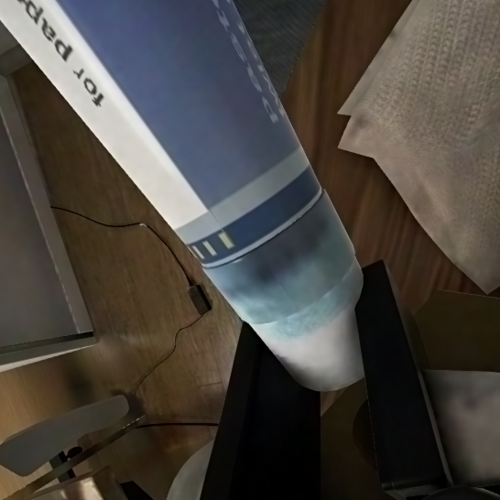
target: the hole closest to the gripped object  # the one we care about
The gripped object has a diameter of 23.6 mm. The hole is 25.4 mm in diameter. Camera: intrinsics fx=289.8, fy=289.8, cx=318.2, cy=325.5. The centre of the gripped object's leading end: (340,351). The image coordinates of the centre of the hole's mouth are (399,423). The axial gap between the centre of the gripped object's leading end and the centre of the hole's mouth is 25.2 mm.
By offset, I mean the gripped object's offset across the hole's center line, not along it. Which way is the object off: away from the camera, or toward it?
away
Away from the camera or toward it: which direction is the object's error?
Away from the camera.
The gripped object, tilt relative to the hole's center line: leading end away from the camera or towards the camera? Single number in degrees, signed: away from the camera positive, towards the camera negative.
0.4
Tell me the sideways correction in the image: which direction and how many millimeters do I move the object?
Right, 3.4 mm
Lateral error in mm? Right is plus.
-3.4 mm
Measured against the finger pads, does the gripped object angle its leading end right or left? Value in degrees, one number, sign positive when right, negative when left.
-2.7
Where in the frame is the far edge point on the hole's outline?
(379,389)
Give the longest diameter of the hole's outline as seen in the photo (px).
104 px
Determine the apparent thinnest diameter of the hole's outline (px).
93 px
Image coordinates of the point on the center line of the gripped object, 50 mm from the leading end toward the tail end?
(172,87)
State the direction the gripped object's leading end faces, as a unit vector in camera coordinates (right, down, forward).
[0.46, 0.71, 0.53]
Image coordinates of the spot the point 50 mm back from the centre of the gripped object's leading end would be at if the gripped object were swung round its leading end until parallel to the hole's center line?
(178,84)
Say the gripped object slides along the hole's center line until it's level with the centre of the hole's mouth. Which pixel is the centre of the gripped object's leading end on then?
(380,415)
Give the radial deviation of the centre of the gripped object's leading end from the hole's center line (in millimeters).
5.9 mm
